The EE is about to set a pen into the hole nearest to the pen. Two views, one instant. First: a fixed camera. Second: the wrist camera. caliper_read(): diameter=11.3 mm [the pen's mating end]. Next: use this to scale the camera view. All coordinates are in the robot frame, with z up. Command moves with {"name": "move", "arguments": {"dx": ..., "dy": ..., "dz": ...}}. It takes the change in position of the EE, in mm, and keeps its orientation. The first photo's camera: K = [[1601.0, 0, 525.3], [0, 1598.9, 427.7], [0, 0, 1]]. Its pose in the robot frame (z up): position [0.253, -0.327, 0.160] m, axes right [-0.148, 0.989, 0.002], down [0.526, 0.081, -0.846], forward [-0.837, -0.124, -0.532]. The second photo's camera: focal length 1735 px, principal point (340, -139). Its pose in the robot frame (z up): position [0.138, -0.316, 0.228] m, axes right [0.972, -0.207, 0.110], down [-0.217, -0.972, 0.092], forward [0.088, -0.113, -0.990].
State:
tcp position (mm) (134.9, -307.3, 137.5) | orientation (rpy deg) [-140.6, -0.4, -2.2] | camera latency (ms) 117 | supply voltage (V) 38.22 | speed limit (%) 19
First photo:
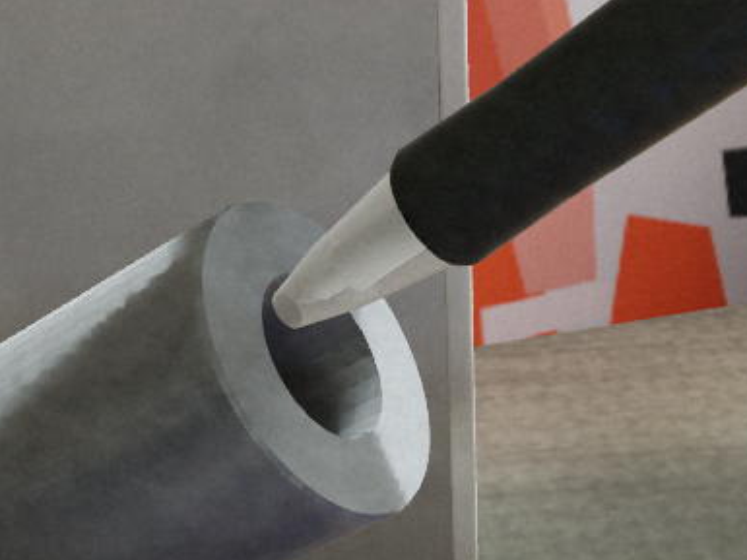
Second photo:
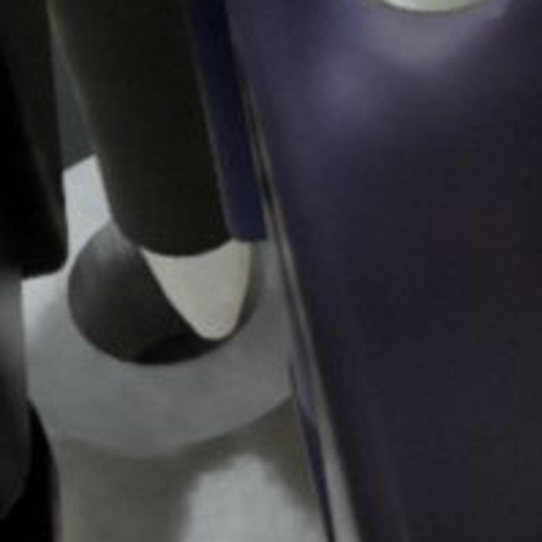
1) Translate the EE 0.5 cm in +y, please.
{"name": "move", "arguments": {"dx": 0.0, "dy": 5.0, "dz": 0.0}}
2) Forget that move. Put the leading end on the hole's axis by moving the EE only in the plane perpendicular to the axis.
{"name": "move", "arguments": {"dx": -3.3, "dy": 3.6, "dz": -5.2}}
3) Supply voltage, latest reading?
38.22 V
